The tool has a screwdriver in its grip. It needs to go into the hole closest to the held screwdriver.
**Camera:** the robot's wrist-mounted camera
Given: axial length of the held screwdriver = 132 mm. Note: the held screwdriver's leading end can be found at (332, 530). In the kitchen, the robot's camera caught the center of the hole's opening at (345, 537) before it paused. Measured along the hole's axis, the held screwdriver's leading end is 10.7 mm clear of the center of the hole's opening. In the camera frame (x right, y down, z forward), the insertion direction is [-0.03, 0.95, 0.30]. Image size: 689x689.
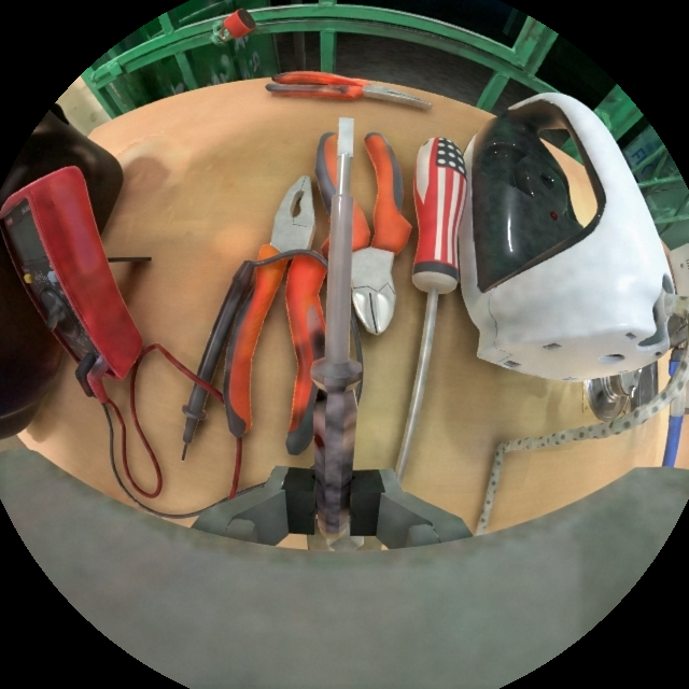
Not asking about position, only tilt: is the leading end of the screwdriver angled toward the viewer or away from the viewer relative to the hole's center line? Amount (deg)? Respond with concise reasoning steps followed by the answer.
If it were straight, the screwdriver would be seen about 32° from end-on
It's seen about 30° from end-on
Its tail end leans 32 - 30 = 2° toward the viewer, so its leading end points away from the viewer
=> away, 2°
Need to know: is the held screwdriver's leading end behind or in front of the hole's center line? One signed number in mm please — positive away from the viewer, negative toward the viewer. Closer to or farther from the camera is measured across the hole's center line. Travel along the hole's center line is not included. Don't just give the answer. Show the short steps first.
Leading end at (332, 530), hole at (345, 537)
Gap along the axis ≈ 10.7 mm
Pushed straight in, it lands at (332, 542)
Its miss has a component of 5.2 px toward the viewer
Scale that way ≈ 1.84 px/mm
Offset = 5.2 / 1.84 = 2.8 mm
=> -2.8
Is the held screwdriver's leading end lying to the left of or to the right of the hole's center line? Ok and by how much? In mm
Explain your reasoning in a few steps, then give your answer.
Leading end at (332, 530), hole at (345, 537)
Gap along the axis ≈ 10.7 mm
Pushed straight in, it lands at (332, 542)
Its miss has a component of 12.2 px to the left
Scale that way ≈ 2.32 px/mm
Offset = 12.2 / 2.32 = 5.3 mm
=> left, 5.3 mm
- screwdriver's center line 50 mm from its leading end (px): (334, 441)
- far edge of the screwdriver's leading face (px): (333, 520)
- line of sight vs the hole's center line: 30°
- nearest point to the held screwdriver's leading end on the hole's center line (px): (345, 525)
